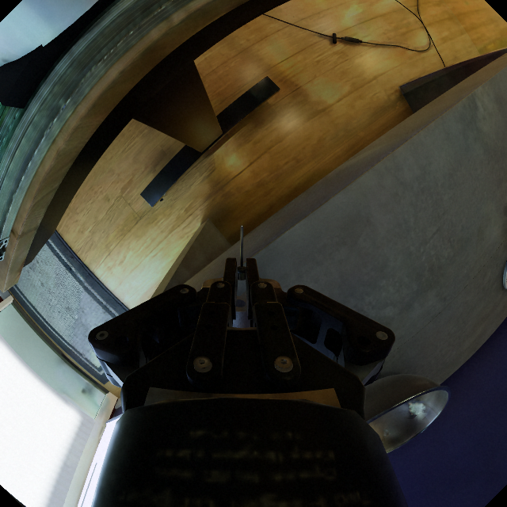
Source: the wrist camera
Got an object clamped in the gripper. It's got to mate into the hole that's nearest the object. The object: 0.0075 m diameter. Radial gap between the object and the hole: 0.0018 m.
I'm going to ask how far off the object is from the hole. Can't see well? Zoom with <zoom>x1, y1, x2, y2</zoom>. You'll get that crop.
<zoom>180, 220, 290, 330</zoom>
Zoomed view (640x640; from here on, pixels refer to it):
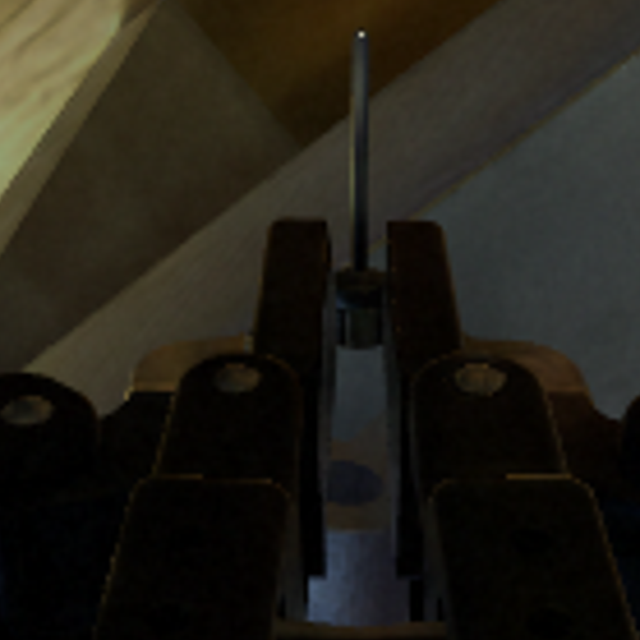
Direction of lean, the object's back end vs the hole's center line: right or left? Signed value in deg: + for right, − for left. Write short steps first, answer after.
Leading end at (358, 338)
30 mm back along its center line: (360, 101)
If it were straight, that would be at (390, 101)
The difference has a component of 29.8 px left
At about 8.76 px/mm, that's 29.8 / 8.76 = 3.4 mm
Its back end leans asin(3.4 / 30) = 7° that way, so its leading end points right
So: -7
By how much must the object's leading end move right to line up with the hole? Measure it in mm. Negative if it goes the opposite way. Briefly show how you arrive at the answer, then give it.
Leading end at (358, 338), hole at (342, 482)
Gap along the axis ≈ 22.5 mm
Pushed straight in, it lands at (337, 494)
Its miss has a component of 3.3 px left
Scale that way ≈ 7.71 px/mm
Offset = 3.3 / 7.71 = 0.4 mm
So: 0.4
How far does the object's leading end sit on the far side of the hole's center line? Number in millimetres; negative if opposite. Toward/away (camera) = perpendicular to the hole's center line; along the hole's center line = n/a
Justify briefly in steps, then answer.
Leading end at (358, 338), hole at (342, 482)
Gap along the axis ≈ 22.5 mm
Pushed straight in, it lands at (337, 494)
Its miss has a component of 12.6 px toward the camera
Scale that way ≈ 3.98 px/mm
Offset = 12.6 / 3.98 = 3.2 mm
So: -3.2
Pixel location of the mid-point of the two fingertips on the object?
(359, 292)
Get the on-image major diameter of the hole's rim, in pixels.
85 px
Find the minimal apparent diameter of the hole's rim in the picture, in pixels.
44 px
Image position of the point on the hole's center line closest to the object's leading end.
(363, 328)
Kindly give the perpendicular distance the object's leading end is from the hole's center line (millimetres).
3.2 mm
